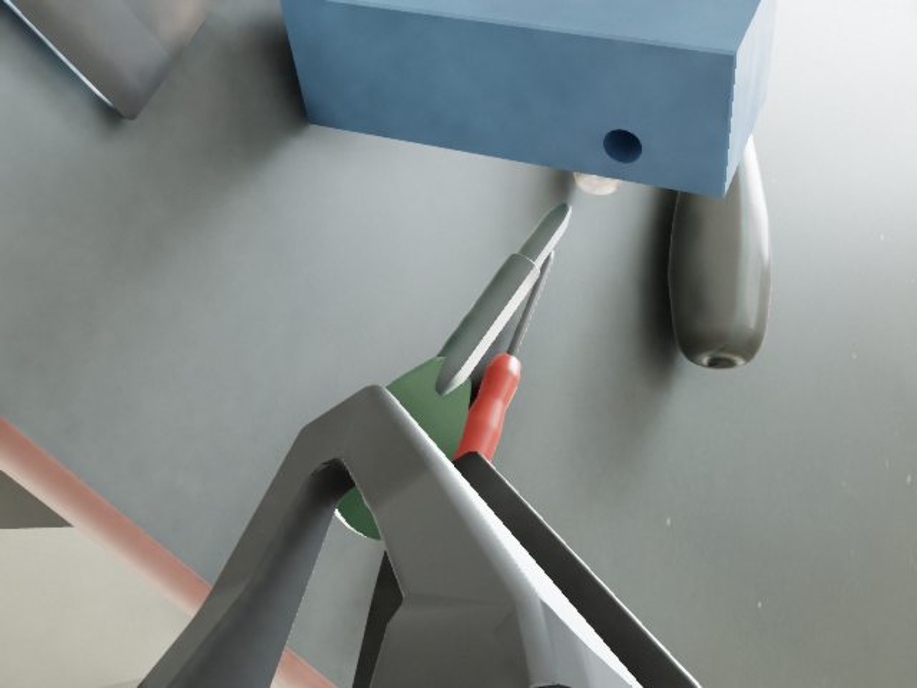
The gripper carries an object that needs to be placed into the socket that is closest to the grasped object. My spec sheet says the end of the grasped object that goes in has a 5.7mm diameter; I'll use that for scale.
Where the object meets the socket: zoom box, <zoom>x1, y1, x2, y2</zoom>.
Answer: <zoom>450, 130, 710, 390</zoom>
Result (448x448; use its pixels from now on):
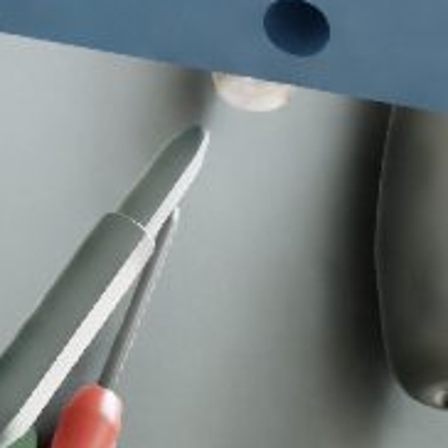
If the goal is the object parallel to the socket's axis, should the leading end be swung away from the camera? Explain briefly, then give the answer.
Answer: If it were straight, the object would be seen about 44° from end-on
It's seen about 63° from end-on
Its back end leans 63 - 44 = 19° away from the camera, so its leading end points toward the camera
Final answer: yes
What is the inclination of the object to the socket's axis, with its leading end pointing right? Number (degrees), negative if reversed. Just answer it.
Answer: +6
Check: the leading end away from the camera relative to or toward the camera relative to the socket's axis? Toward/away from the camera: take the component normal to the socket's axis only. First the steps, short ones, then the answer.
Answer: Leading end at [201, 129], socket at [296, 27]
Gap along the axis ≈ 11.3 mm
Pushed straight in, it lands at [241, 57]
Its miss has a component of 52.5 px away from the camera
Scale that way ≈ 8.23 px/mm
Offset = 52.5 / 8.23 = 6.4 mm
Final answer: away
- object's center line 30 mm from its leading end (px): [19, 380]
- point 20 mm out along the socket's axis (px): [224, 161]
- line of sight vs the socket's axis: 40°
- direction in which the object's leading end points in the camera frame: [0.56, -0.77, 0.31]
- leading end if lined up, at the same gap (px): [257, 100]
